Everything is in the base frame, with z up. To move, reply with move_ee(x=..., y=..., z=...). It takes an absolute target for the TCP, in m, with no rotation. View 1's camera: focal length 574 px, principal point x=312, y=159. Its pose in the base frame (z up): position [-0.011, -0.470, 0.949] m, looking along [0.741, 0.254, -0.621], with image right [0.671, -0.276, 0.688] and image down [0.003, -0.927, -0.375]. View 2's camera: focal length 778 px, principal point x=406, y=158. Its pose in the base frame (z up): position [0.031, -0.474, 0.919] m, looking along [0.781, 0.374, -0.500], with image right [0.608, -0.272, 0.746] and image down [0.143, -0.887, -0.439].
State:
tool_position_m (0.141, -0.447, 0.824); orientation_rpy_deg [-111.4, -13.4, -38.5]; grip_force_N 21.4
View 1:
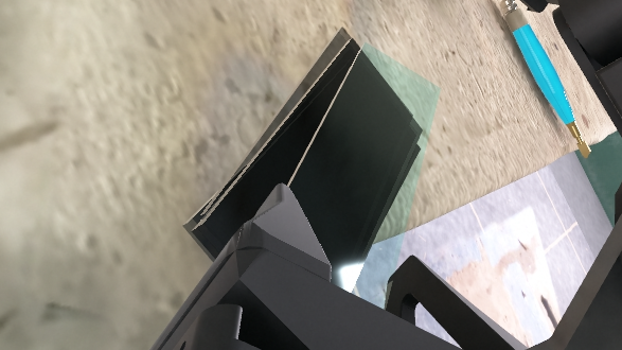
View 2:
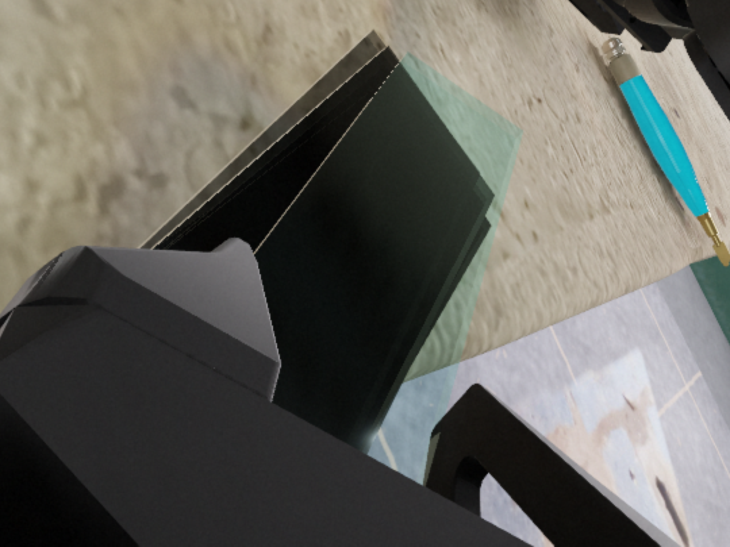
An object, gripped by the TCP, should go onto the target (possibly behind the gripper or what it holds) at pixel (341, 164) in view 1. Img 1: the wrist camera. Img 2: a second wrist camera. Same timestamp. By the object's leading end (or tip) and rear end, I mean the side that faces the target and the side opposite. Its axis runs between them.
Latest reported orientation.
[-111.4, -13.4, -38.5]

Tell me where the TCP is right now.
(0.141, -0.447, 0.824)

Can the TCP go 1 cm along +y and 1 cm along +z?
move_ee(x=0.141, y=-0.437, z=0.834)

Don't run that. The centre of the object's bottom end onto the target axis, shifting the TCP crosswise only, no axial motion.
move_ee(x=0.135, y=-0.449, z=0.824)
